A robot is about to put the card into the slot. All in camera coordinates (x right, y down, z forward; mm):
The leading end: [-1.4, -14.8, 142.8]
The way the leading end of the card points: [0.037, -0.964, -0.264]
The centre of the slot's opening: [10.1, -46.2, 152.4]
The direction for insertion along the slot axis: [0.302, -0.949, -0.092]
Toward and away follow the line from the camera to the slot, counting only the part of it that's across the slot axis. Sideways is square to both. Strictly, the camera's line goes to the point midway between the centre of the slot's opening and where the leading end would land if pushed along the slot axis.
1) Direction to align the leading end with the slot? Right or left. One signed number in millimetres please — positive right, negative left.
+2
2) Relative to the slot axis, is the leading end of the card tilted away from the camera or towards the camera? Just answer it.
towards
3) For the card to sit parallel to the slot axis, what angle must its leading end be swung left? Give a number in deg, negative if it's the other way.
-15.3
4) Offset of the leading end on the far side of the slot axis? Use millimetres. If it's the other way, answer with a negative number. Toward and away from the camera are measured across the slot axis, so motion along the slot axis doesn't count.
-13
